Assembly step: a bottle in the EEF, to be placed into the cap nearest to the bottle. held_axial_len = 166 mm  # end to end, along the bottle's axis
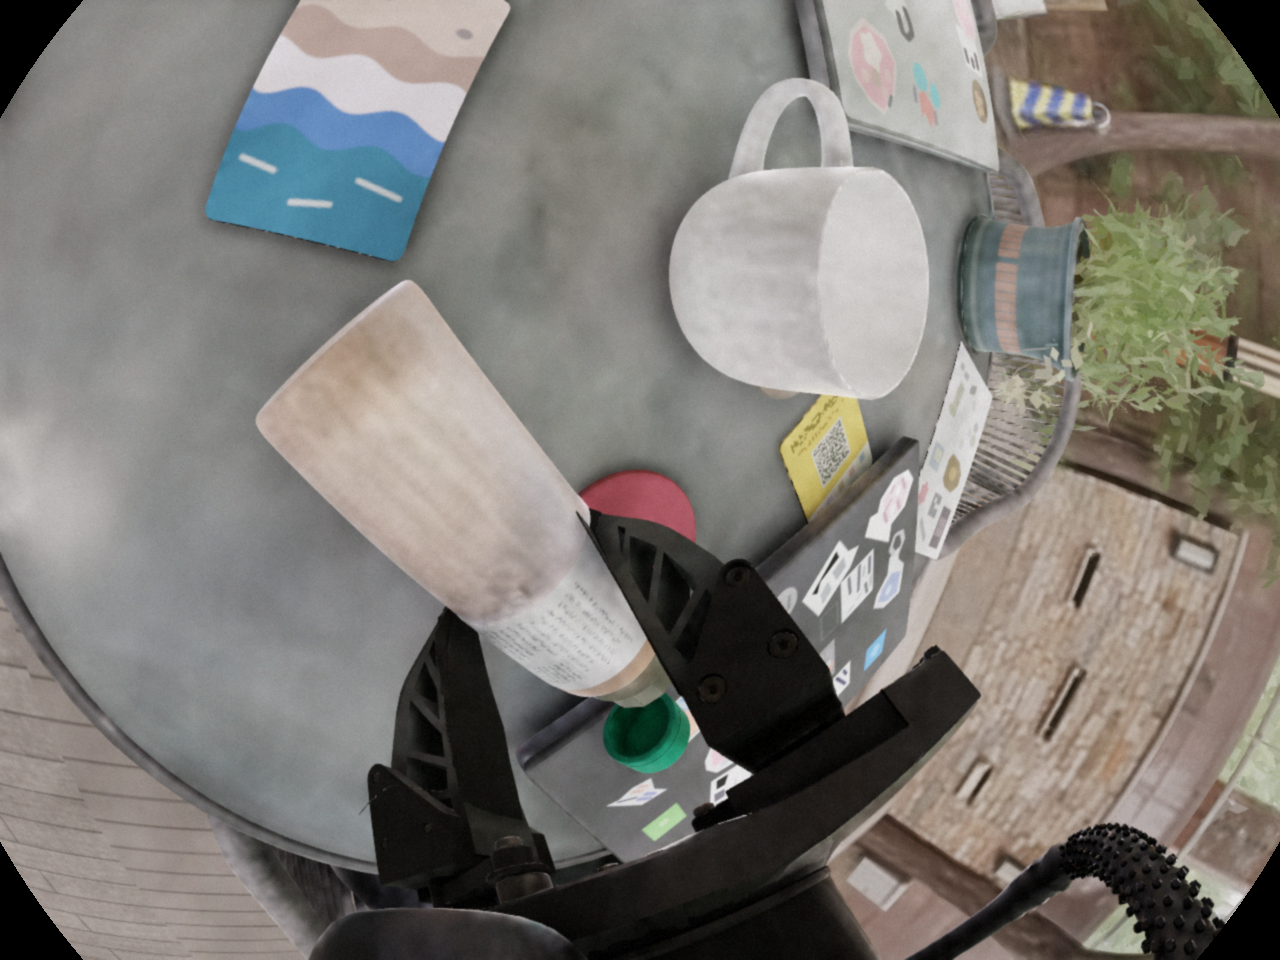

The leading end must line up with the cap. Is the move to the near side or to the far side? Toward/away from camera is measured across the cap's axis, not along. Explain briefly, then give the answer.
Leading end at (638, 669), cap at (637, 724)
Gap along the axis ≈ 34.3 mm
Pushed straight in, it lands at (677, 704)
Its miss has a component of 17.5 px to the near side
Scale that way ≈ 1.61 px/mm
Offset = 17.5 / 1.61 = 10.9 mm
So: far side
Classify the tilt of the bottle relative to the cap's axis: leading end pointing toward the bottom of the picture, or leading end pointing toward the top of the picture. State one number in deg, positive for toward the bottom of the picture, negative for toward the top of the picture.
-1
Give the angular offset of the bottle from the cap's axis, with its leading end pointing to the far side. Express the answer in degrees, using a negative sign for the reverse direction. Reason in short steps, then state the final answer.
If it were straight, the bottle would be seen about 45° from end-on
It's seen about 38° from end-on
Its tail end leans 45 - 38 = 7° to the near side, so its leading end points to the far side
So: 7
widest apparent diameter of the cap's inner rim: 71 px
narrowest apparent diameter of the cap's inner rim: 53 px
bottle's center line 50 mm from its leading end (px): (573, 610)
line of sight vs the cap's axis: 41°
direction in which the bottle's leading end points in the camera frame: [0.46, 0.67, 0.58]
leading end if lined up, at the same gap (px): (595, 692)
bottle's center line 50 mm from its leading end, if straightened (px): (566, 602)
